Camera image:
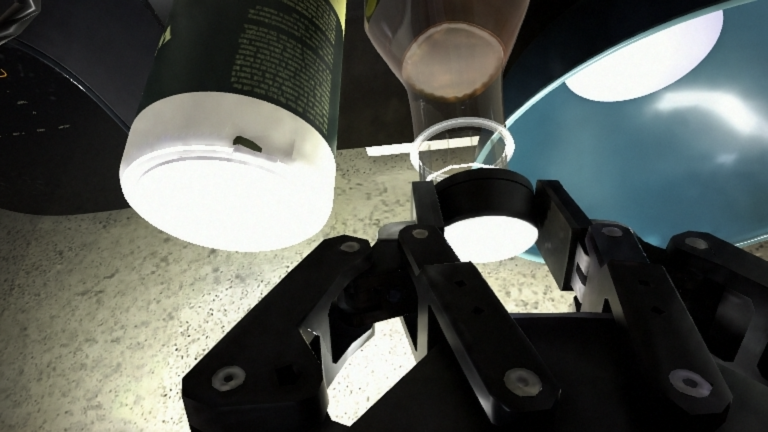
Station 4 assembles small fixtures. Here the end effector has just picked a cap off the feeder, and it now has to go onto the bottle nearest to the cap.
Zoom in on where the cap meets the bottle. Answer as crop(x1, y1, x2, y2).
crop(360, 70, 590, 300)
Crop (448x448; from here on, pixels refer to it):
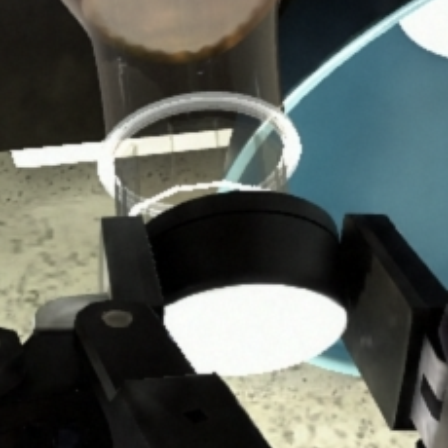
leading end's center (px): (231,248)
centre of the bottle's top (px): (204,232)
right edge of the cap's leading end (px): (338,235)
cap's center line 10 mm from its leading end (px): (237,294)
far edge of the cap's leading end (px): (235,298)
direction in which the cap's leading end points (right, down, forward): [-0.01, -0.86, 0.51]
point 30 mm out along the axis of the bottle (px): (219,380)
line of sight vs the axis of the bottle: 57.7 degrees
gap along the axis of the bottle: 3 mm
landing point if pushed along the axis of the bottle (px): (229,234)
